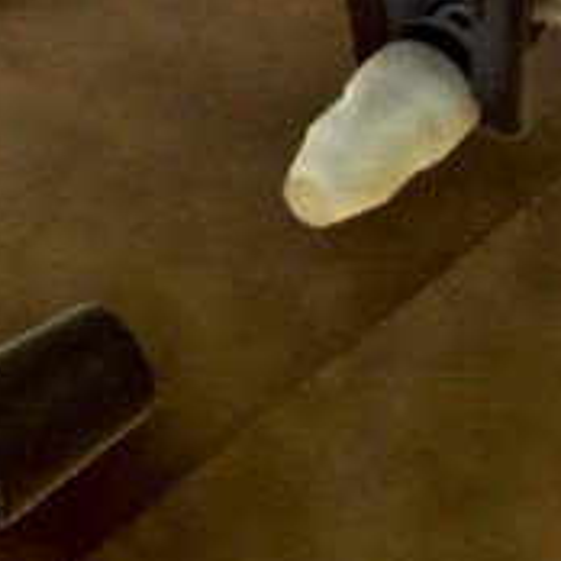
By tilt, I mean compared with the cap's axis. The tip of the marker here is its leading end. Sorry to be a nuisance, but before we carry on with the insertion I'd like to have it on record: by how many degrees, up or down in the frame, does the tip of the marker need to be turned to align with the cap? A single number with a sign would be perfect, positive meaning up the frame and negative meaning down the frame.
+9°
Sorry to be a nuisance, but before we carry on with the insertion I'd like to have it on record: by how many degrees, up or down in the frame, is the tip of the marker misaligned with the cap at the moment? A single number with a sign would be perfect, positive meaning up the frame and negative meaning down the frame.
-9°
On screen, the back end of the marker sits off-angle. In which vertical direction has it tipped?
Up
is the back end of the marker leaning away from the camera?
yes
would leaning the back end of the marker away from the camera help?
no
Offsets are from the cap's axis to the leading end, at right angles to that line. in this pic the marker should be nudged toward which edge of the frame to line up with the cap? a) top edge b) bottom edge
b
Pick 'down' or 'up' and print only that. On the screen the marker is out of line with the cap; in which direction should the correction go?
down
